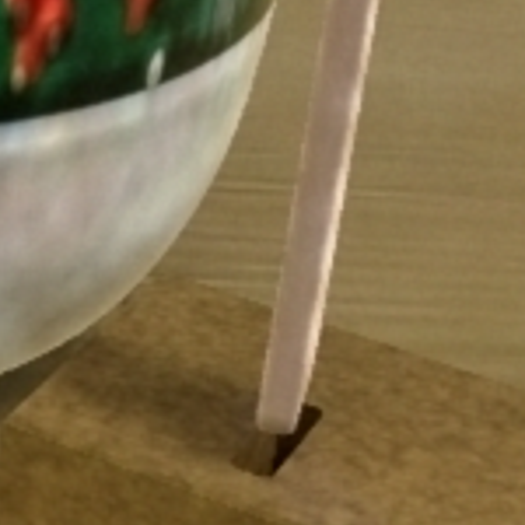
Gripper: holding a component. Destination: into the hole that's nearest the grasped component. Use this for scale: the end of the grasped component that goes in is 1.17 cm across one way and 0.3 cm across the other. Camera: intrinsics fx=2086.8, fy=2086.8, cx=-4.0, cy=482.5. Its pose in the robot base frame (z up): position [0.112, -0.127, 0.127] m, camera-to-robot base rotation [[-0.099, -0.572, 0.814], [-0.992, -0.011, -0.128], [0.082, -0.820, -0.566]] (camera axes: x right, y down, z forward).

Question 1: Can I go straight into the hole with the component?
Not yet. Roll the component 13 degrees clockwise, as seen from its rear end. Then push it straight in.

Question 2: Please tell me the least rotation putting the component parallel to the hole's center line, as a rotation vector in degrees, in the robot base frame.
[1, 1, 0]

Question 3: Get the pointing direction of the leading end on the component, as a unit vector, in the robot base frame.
[0.01, -0.02, -1.00]

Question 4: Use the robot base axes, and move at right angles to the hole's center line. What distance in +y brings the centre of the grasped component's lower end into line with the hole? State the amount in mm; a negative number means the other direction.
-0.1

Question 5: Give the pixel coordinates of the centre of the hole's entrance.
(278, 437)

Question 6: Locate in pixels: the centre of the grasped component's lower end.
(282, 409)

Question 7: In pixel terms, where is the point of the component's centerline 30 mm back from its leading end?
(342, 61)

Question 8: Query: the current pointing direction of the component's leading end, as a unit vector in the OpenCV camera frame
[-0.07, 0.81, 0.58]

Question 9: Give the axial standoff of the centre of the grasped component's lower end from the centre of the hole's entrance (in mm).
2.7 mm

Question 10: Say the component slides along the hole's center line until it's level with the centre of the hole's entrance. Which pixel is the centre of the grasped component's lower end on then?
(276, 437)

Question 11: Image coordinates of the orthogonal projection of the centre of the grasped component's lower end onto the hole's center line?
(283, 409)

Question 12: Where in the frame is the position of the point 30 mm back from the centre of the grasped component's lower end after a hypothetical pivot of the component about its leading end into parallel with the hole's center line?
(348, 59)
